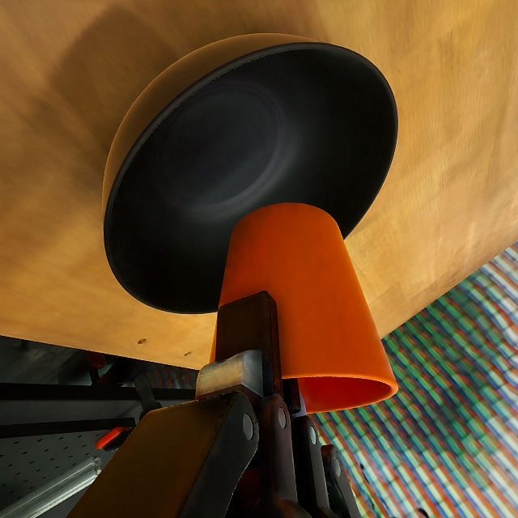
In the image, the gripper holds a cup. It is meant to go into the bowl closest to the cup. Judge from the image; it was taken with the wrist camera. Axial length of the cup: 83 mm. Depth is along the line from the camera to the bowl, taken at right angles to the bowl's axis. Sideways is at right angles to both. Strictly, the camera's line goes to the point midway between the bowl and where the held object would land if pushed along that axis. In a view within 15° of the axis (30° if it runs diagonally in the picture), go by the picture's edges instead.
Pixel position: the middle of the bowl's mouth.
(269,215)

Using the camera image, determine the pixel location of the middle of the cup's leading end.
(284,234)

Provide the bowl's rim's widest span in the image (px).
326 px

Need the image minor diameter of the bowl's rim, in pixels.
210 px

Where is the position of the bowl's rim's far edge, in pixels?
(310,268)

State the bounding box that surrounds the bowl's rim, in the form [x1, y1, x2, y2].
[109, 50, 394, 312]

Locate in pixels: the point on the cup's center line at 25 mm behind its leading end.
(287,275)

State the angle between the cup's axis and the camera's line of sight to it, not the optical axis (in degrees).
54°

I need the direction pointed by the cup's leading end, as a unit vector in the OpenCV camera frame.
[-0.04, -0.85, 0.53]

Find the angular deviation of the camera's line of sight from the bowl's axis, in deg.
53°

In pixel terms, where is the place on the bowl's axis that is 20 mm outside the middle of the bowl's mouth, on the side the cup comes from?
(288,239)

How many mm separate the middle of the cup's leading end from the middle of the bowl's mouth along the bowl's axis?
14.2 mm

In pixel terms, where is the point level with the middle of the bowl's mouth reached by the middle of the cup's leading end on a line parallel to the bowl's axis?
(271,217)

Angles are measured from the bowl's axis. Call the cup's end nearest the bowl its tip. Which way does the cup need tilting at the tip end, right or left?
Left

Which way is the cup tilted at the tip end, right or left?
Right

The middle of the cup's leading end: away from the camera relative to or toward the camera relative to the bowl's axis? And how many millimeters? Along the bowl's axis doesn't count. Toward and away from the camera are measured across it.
Away, 2.1 mm

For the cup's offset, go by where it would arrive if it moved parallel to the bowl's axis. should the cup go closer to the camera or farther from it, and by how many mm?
closer to the camera, 2.1 mm

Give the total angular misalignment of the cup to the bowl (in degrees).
27°
